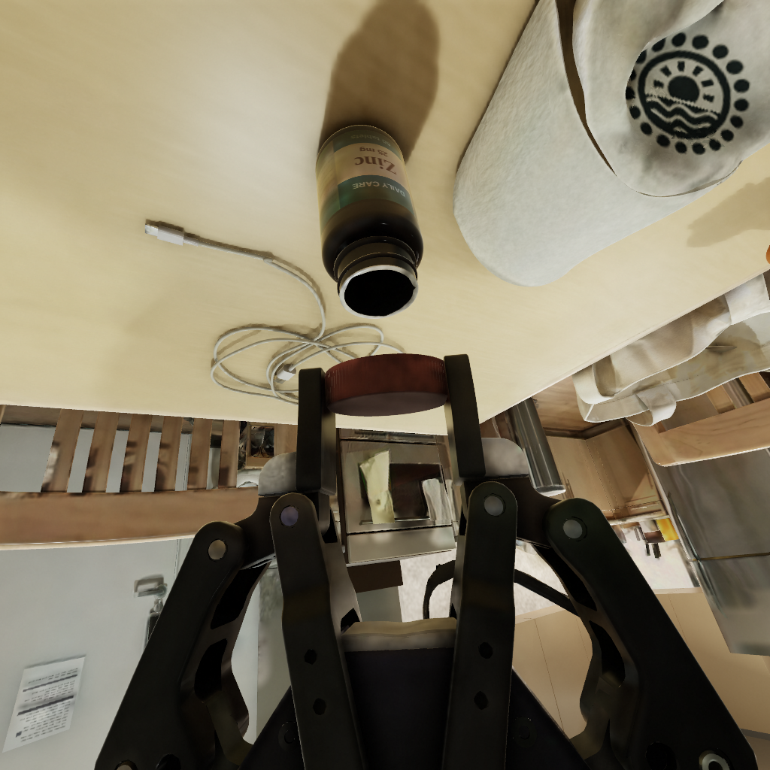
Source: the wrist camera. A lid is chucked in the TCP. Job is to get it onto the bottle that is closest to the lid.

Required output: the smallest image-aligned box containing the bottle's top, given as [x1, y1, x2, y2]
[339, 266, 418, 319]
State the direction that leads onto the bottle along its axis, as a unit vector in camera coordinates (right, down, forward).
[-0.13, -0.89, 0.44]
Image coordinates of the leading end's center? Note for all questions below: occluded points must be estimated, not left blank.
x=386, y=373
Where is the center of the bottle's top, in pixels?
x=379, y=295
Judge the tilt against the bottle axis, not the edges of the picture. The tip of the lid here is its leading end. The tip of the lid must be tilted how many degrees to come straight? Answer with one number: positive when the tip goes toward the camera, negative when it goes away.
-12°
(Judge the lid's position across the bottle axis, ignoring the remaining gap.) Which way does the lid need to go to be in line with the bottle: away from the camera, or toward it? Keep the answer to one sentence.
It needs to go away from the camera.
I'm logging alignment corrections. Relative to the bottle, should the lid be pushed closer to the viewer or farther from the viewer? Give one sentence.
It should be pushed farther from the viewer.
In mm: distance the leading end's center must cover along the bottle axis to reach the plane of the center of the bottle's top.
49.7 mm
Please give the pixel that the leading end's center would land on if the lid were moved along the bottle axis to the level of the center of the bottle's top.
x=370, y=261
